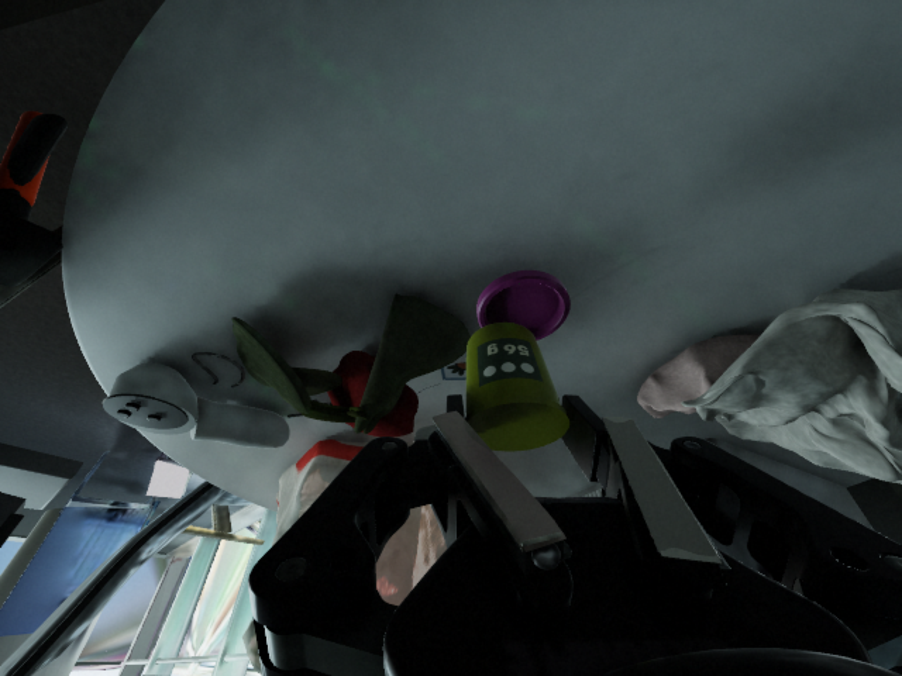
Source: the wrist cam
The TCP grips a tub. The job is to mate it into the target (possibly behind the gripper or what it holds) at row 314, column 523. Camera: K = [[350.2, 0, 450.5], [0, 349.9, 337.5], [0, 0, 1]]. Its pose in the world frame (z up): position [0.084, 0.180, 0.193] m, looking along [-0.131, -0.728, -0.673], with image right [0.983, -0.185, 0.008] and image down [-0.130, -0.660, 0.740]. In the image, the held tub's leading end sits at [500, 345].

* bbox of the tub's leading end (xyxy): [466, 321, 535, 365]

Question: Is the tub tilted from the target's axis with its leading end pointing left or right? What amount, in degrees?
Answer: right, 1°
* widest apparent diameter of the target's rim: 80 px
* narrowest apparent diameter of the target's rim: 55 px

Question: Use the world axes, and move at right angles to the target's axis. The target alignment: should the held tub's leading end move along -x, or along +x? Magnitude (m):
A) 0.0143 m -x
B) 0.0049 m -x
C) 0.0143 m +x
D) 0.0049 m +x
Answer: C

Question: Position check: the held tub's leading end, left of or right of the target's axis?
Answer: left

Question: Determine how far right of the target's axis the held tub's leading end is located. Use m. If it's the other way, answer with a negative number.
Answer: -0.0147

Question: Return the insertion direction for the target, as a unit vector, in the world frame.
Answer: [0.00, 0.00, -1.00]

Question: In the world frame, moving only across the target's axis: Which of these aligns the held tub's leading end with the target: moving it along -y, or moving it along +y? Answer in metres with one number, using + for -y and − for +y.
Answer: -0.0079

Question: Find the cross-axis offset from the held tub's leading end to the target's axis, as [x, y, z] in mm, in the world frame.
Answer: [14.3, 7.9, 0.0]
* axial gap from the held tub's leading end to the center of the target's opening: 0.0131 m

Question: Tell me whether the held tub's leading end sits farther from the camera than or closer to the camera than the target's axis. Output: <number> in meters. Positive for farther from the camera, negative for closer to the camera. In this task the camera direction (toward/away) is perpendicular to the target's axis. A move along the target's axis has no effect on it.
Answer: 0.0070

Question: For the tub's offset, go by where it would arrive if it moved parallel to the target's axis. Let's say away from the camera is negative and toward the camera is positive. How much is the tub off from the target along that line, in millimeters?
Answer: -7.0 mm

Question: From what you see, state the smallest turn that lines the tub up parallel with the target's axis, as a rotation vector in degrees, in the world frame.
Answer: [-1, 1, 0]
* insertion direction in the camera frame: [-0.01, -0.74, 0.67]
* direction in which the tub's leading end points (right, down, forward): [0.00, -0.75, 0.66]
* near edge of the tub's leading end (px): [495, 321]
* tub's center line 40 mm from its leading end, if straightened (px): [510, 410]
